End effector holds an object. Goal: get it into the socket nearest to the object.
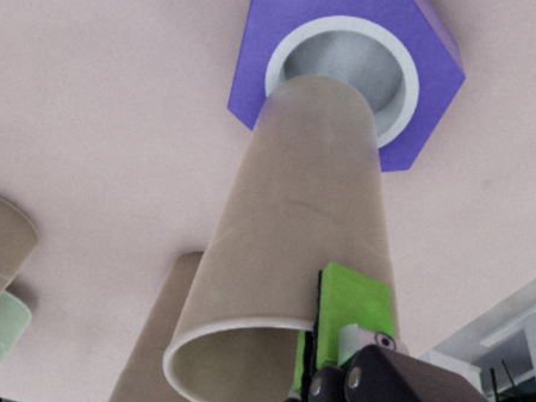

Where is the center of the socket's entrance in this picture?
(341, 94)

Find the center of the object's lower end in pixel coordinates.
(317, 125)

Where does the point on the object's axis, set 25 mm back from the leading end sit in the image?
(314, 152)

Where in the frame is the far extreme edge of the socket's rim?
(334, 146)

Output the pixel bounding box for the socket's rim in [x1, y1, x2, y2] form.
[277, 30, 405, 146]

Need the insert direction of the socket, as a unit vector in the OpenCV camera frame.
[0.05, -0.75, 0.66]

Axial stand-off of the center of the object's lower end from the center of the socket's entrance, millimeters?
1.2 mm

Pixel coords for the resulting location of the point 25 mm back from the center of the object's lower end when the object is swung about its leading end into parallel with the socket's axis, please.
(314, 151)

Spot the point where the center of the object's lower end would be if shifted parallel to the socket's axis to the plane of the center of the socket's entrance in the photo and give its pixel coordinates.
(318, 124)

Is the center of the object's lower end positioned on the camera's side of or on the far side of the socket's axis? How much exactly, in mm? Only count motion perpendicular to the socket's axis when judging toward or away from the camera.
21.1 mm to the far side

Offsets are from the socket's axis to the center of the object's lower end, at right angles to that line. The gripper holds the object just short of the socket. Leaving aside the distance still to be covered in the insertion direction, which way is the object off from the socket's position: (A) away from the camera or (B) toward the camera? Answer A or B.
A

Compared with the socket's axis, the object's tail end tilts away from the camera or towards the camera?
Away

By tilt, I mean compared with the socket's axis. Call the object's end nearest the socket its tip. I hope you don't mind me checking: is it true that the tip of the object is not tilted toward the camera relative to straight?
No
